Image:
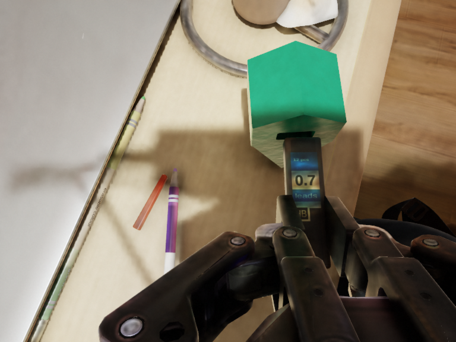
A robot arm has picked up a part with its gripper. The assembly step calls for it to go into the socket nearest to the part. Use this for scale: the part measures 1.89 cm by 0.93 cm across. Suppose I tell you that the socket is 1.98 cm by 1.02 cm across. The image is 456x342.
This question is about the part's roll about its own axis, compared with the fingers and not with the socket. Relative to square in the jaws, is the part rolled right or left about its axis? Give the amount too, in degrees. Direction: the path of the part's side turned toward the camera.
0°

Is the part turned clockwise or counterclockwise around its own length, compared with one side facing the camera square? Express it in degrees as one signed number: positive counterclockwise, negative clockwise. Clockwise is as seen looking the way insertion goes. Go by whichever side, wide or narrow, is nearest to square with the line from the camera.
-11
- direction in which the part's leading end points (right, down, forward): [0.00, -0.96, 0.27]

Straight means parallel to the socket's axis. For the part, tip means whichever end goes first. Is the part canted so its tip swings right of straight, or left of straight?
Right
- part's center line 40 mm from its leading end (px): (306, 215)
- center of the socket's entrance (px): (295, 135)
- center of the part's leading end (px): (301, 139)
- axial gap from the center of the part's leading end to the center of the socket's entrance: 2.5 mm
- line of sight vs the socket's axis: 70°
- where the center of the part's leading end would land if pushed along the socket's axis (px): (300, 135)
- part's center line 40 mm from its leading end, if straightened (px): (309, 215)
